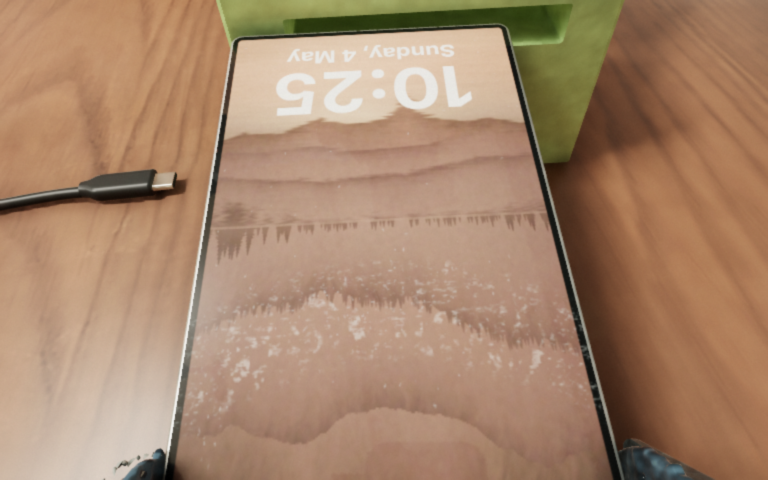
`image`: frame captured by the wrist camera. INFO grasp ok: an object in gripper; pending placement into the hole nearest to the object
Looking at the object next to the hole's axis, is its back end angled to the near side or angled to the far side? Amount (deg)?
10° to the far side
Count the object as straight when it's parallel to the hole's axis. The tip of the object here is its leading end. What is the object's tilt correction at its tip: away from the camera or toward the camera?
The tip needs 10° away from the camera.
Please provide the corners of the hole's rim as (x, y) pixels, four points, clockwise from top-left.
x=282, y=19, x=573, y=3, x=562, y=43, x=289, y=58
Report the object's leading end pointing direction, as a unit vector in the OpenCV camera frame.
[-0.03, -0.87, 0.48]
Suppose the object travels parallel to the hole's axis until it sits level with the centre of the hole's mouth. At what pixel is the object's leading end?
x=372, y=38
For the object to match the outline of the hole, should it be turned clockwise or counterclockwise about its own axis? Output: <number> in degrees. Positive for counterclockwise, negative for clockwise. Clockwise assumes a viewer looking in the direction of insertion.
0
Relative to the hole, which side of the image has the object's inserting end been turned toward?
Right
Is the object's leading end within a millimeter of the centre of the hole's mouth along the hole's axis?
yes
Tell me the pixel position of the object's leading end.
x=372, y=39
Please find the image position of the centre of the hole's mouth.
x=427, y=31
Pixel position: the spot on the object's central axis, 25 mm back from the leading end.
x=374, y=103
